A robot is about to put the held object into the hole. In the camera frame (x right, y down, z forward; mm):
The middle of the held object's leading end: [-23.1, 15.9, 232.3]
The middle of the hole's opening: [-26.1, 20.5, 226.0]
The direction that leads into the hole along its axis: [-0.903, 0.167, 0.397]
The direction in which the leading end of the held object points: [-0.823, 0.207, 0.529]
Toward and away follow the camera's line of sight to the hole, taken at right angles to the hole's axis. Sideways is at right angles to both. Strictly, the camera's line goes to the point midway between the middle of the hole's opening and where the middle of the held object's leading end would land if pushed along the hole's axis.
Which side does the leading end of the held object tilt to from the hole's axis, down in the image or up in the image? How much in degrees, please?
2° down
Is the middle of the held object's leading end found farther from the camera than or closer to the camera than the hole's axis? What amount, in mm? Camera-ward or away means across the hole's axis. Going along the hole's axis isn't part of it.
6.9 mm farther
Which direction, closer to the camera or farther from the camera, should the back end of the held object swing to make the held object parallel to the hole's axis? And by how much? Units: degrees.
9° farther
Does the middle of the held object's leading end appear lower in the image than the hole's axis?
No
